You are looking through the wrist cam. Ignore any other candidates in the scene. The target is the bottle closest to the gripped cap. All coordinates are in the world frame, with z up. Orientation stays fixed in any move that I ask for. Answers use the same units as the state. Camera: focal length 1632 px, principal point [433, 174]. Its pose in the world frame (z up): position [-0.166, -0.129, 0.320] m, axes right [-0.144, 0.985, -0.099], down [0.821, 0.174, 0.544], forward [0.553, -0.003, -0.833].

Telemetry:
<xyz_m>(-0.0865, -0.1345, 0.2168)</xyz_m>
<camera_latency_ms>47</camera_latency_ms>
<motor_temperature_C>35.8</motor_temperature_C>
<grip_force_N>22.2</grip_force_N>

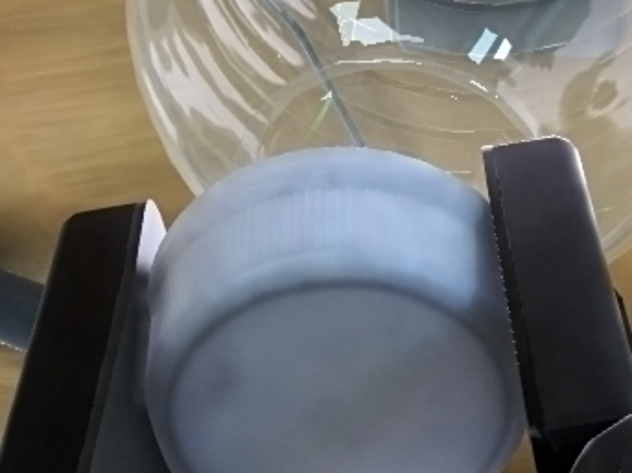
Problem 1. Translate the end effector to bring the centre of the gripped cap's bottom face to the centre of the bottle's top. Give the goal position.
(-0.0865, -0.1318, 0.2044)
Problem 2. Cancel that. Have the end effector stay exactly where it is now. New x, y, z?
(-0.0865, -0.1345, 0.2168)
